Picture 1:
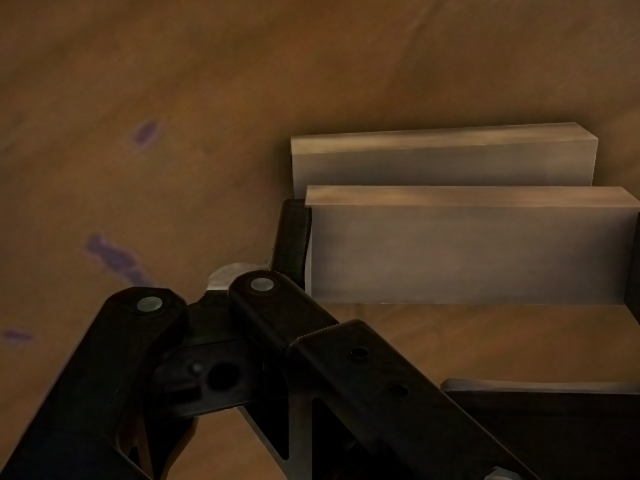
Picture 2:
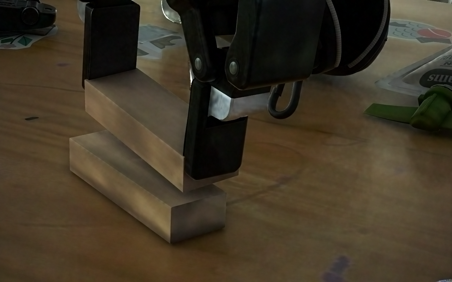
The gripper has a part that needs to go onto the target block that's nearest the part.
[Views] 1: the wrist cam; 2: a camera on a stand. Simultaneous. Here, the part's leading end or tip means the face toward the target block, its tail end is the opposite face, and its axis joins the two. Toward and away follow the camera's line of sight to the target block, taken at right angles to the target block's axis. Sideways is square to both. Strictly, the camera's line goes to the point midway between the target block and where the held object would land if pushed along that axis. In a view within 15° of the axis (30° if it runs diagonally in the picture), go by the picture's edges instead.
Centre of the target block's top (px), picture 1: [444, 193]
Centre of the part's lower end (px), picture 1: [459, 233]
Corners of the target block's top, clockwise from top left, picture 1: [289, 152], [600, 137], [586, 230], [294, 246]
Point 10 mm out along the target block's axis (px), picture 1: [453, 208]
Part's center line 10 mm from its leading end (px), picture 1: [466, 248]
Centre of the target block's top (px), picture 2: [143, 163]
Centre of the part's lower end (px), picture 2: [157, 141]
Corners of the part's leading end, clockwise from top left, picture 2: [85, 111], [136, 98], [238, 175], [183, 193]
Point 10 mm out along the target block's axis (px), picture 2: [144, 139]
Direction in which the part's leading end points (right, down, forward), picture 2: [-0.04, 0.88, 0.47]
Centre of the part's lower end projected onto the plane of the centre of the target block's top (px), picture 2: [157, 156]
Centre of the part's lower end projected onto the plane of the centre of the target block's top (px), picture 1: [453, 222]
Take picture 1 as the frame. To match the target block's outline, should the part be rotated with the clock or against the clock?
against
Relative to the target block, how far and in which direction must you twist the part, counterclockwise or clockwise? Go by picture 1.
Twist it 1.6° counterclockwise.
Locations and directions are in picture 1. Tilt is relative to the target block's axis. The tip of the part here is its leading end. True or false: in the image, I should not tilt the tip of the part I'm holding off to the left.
False
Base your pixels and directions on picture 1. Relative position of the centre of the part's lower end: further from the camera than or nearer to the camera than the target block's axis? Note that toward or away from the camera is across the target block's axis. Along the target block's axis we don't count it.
Further
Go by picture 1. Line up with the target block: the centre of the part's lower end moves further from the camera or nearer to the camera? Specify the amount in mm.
8.5 mm nearer
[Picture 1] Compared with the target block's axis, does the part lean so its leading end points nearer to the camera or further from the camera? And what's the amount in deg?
5.6° further
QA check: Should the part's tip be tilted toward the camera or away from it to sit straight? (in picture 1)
The tip should be tilted 5.6° toward the camera.
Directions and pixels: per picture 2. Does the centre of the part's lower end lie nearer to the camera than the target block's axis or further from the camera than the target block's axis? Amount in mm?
6.8 mm further
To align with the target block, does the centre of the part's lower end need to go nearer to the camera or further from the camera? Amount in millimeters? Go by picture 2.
6.8 mm nearer
